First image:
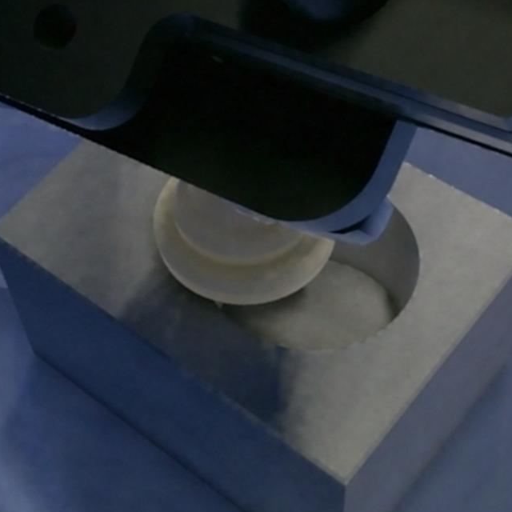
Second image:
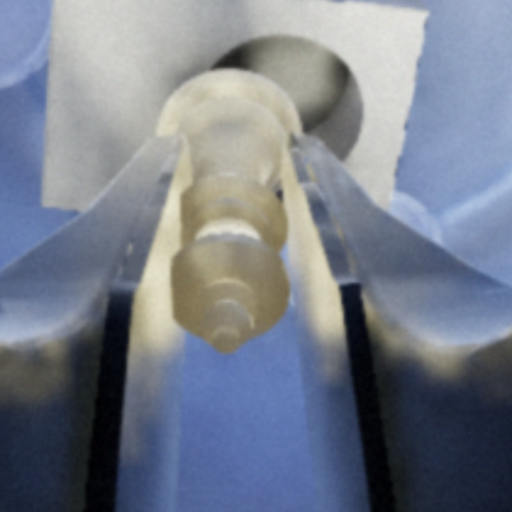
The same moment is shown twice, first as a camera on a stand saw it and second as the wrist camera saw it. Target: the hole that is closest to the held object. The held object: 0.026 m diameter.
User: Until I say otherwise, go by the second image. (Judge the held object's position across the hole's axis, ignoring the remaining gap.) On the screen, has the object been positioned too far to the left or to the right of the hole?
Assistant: It has been positioned too far to the left.
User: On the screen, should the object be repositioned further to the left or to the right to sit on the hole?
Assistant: It should be repositioned further to the right.
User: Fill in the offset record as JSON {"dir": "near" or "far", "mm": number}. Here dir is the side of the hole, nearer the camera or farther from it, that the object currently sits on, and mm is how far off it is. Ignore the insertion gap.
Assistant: {"dir": "far", "mm": 2.0}
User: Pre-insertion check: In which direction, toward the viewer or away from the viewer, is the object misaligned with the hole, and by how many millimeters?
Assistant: Away from the viewer, 2.0 mm
